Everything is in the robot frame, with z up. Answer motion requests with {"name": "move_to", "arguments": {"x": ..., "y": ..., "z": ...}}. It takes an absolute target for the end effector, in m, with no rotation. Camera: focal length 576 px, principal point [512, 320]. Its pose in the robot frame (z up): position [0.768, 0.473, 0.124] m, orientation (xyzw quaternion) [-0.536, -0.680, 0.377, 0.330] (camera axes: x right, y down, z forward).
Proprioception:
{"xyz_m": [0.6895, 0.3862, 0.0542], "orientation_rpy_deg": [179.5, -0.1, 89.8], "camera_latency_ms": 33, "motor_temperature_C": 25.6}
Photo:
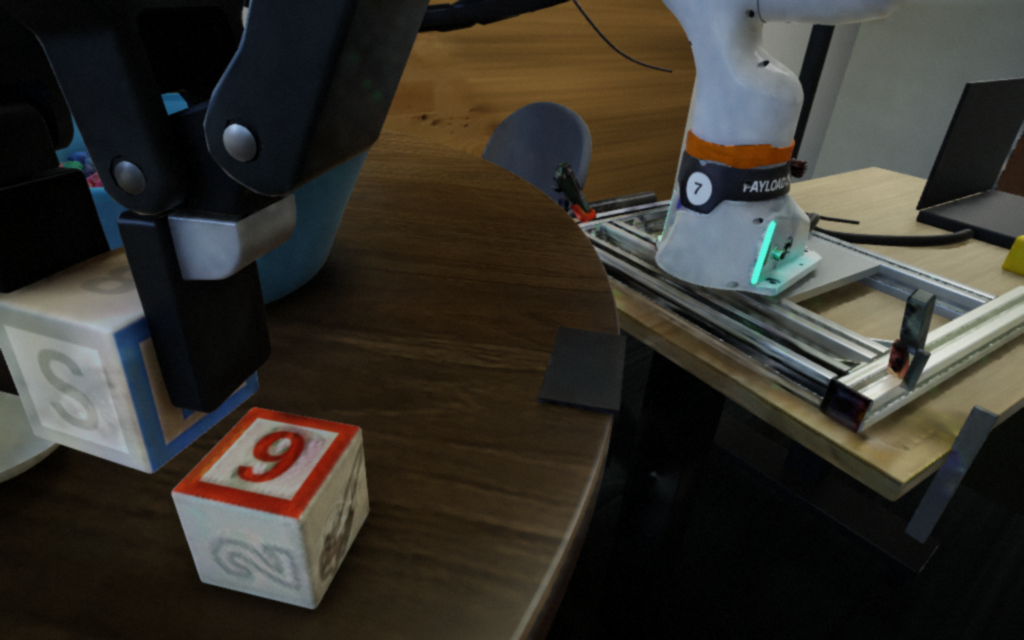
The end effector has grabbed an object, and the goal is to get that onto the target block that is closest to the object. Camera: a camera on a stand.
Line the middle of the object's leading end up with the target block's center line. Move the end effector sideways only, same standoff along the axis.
{"name": "move_to", "arguments": {"x": 0.6818, "y": 0.4052, "z": 0.0542}}

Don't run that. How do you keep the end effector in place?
{"name": "move_to", "arguments": {"x": 0.6895, "y": 0.3862, "z": 0.0542}}
